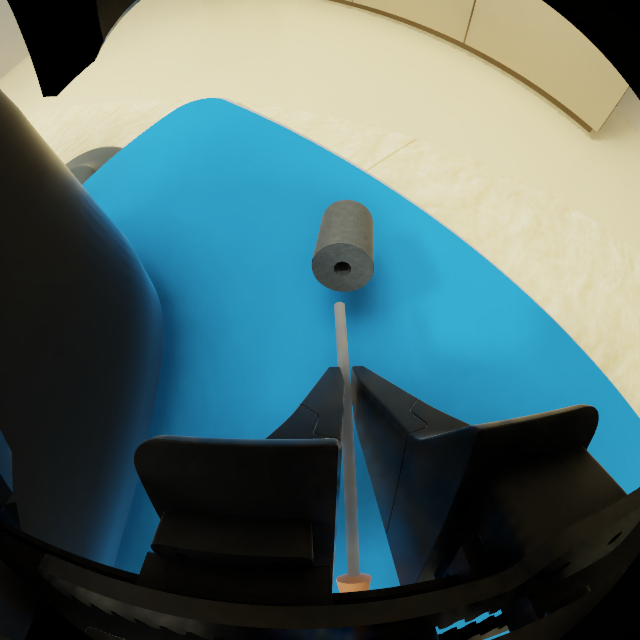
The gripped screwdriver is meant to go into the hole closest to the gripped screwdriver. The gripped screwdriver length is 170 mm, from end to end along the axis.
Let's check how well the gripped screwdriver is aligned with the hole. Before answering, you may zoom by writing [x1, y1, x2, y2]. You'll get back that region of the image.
[290, 240, 420, 370]
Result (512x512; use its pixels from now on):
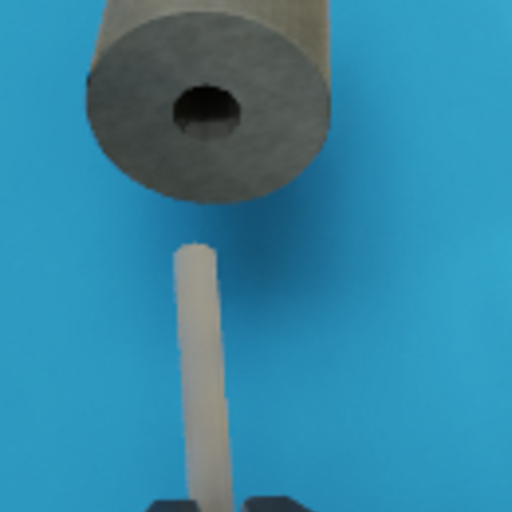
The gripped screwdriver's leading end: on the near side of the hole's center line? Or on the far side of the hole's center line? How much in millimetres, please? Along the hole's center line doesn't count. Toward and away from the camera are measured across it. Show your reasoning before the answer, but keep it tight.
Leading end at [193, 251], hole at [206, 113]
Gap along the axis ≈ 17.6 mm
Pushed straight in, it lands at [205, 143]
Its miss has a component of 30.0 px to the far side
Scale that way ≈ 7.01 px/mm
Offset = 30.0 / 7.01 = 4.3 mm
Answer: 4.3 mm to the far side
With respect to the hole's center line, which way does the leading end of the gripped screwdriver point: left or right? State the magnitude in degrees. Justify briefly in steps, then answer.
Leading end at [193, 251]
20 mm back along its center line: [206, 434]
If it were straight, that would be at [176, 402]
The difference has a component of 33.9 px right
At about 10.67 px/mm, that's 33.9 / 10.67 = 3.2 mm
Its tail end leans asin(3.2 / 20) = 9° that way, so its leading end points left
Answer: 9 degrees left
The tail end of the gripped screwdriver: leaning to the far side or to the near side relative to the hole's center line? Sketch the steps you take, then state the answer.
Leading end at [193, 251]
20 mm back along its center line: [206, 434]
If it were straight, that would be at [176, 402]
The difference has a component of 37.3 px to the far side
At about 6.64 px/mm, that's 37.3 / 6.64 = 5.6 mm
Its tail end leans asin(5.6 / 20) = 16° that way, so its leading end points to the near side
Answer: far side
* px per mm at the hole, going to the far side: 7.1
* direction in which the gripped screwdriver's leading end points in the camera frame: [-0.03, -0.89, 0.44]
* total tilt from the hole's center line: 19 degrees
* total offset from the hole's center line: 4.3 mm
